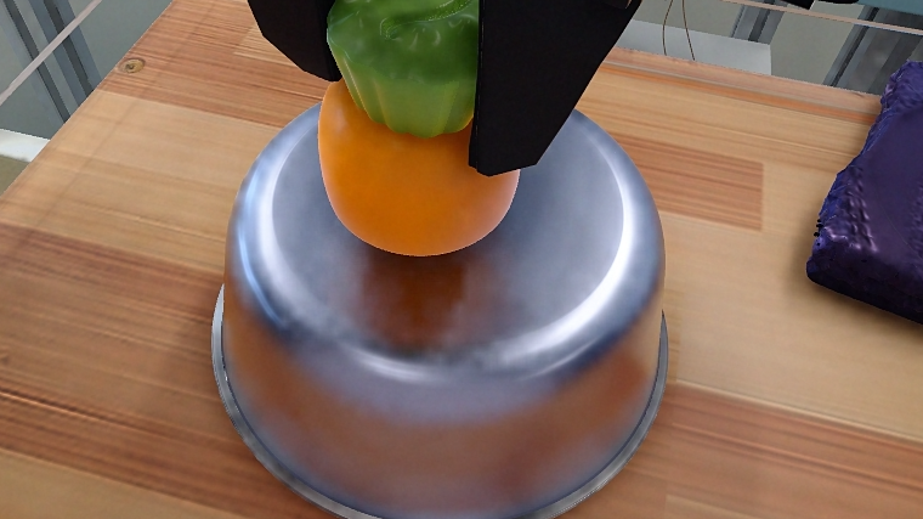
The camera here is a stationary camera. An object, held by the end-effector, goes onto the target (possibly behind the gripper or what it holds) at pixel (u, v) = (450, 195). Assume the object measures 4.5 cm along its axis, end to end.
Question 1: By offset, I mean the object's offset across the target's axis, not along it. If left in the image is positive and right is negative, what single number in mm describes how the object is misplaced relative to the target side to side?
+6 mm
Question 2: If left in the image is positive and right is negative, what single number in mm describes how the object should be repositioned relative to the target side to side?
-6 mm
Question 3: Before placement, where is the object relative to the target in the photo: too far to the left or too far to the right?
It's too far to the left.
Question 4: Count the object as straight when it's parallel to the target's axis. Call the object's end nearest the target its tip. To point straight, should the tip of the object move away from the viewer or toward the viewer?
toward
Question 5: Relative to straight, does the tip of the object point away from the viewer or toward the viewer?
away
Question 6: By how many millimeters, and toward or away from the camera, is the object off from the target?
8 mm toward the camera.
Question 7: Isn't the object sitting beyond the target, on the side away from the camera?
No
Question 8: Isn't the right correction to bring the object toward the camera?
No
